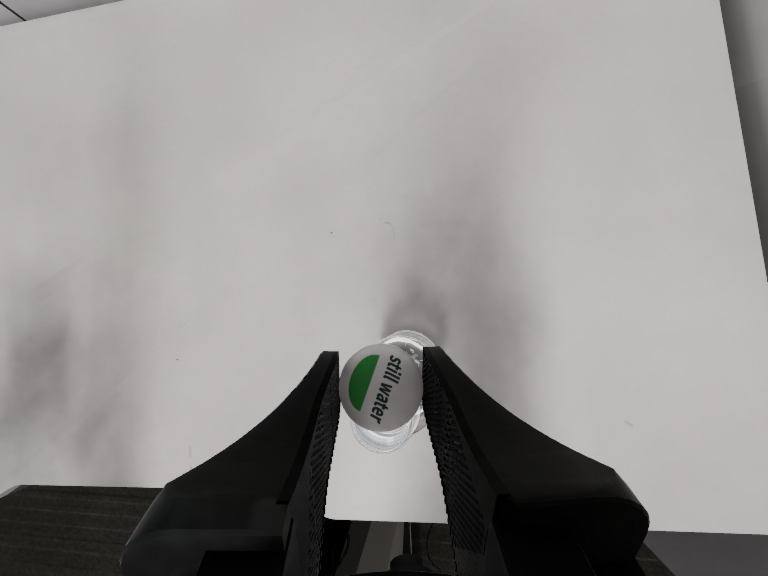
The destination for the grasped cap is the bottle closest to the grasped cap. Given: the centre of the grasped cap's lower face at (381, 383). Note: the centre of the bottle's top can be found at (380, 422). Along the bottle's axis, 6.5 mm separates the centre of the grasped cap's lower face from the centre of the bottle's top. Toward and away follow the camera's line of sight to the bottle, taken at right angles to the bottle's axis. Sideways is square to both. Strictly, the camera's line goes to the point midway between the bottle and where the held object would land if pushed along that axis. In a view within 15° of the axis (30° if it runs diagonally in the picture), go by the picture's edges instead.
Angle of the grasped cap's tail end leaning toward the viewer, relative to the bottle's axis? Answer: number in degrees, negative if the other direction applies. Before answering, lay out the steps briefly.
Leading end at (381, 383)
10 mm back along its center line: (381, 386)
If it were straight, that would be at (377, 389)
The difference has a component of 4.2 px toward the viewer
At about 2.74 px/mm, that's 4.2 / 2.74 = 1.5 mm
Its tail end leans asin(1.5 / 10) = 9° that way, so its leading end points away from the viewer
=> 9
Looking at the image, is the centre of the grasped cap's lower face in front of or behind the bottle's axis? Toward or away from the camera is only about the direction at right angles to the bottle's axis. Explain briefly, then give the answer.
Leading end at (381, 383), bottle at (380, 422)
Gap along the axis ≈ 6.5 mm
Pushed straight on, it lands at (383, 380)
Its miss has a component of 37.3 px toward the viewer
Scale that way ≈ 2.42 px/mm
Offset = 37.3 / 2.42 = 15.4 mm
=> in front
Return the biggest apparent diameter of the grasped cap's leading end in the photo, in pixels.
82 px
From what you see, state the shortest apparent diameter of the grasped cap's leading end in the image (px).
79 px
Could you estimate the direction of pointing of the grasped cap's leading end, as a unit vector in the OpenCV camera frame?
[-0.01, 0.18, 0.98]
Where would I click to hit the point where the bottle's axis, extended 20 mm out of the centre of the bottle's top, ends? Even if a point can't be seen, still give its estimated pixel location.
(371, 440)
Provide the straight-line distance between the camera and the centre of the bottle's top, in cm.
14.2 cm
